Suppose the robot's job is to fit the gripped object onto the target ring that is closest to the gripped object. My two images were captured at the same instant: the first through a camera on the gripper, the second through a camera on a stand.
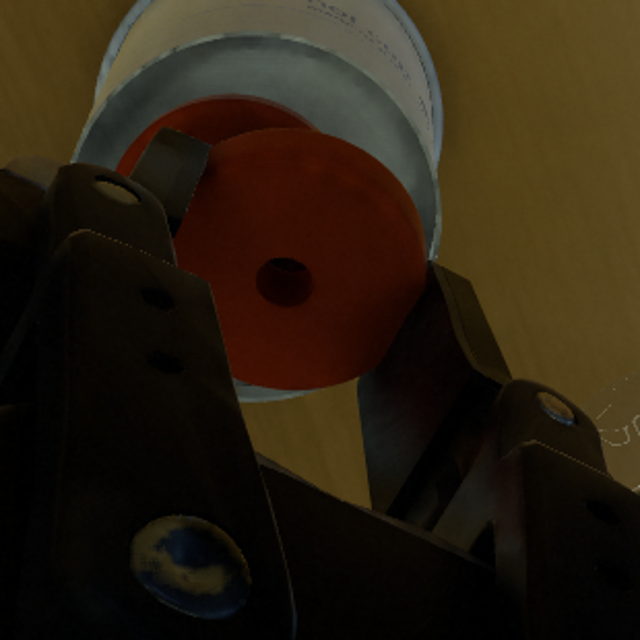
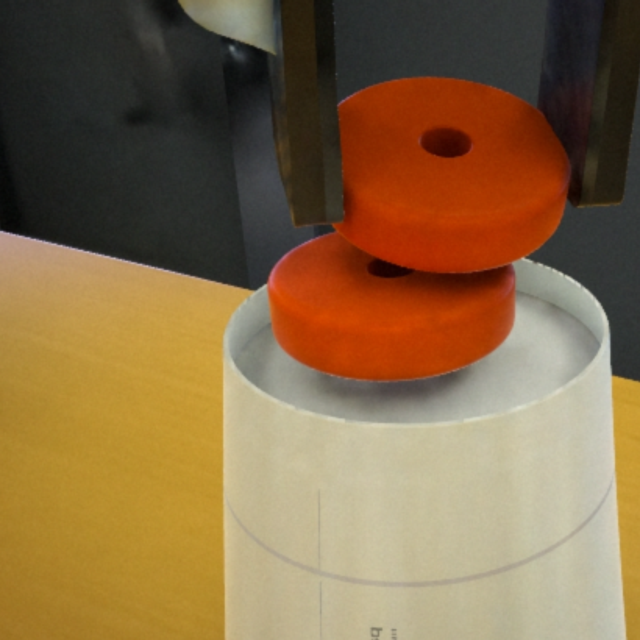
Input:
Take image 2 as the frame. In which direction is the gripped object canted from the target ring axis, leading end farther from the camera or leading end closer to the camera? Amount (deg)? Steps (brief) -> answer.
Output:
If it were straight, the gripped object would be seen about 70° from end-on
It's seen about 53° from end-on
Its rear end leans 70 - 53 = 17° closer to the camera, so its leading end points farther from the camera
So: farther, 17°

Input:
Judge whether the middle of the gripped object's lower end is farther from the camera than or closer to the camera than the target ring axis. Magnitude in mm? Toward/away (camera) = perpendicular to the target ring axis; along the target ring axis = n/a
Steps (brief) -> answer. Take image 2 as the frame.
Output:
Image 2: leading end at [440, 195], target ring at [392, 265]
Image 1: leading end at [292, 244], target ring at [229, 225]
Let g be the gap along the axis, d the offset away from image 2's camera, and s the offset to the right in image 2
s ≈ 7.7 mm
In image 2 it looks 10.3 mm out along the axis: 0.91 g + 0.41 d - 0.01 s = 10.3
In image 1 it looks 0.4 mm out along the axis: 0.24 g - 0.89 d + 0.39 s = 0.4
Solving: g = 9.0 mm, d = 5.3 mm
So: farther, 5.3 mm

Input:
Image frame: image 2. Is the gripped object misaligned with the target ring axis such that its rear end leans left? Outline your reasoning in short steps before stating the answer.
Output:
Leading end at [440, 195]
10 mm back along its center line: [446, 140]
If it were straight, that would be at [439, 131]
The difference has a component of 6.1 px right
At about 6.84 px/mm, that's 6.1 / 6.84 = 0.9 mm
Its rear end leans asin(0.9 / 10) = 5° that way, so its leading end points left
So: no

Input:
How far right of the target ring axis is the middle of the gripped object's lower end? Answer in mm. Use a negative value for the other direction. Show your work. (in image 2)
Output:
Leading end at [440, 195], target ring at [392, 265]
Gap along the axis ≈ 9.0 mm
Pushed straight on, it lands at [441, 250]
Its miss has a component of 50.2 px right
Scale that way ≈ 6.51 px/mm
Offset = 50.2 / 6.51 = 7.7 mm
So: +7.7
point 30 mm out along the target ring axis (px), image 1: [215, 283]
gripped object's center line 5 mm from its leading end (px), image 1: [288, 263]
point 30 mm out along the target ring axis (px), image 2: [382, 65]
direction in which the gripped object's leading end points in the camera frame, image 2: [-0.10, 0.70, 0.71]
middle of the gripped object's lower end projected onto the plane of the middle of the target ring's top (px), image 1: [293, 229]

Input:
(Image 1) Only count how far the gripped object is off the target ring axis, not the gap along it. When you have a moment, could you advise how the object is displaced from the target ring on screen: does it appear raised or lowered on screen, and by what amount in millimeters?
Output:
Lowered, 0.7 mm
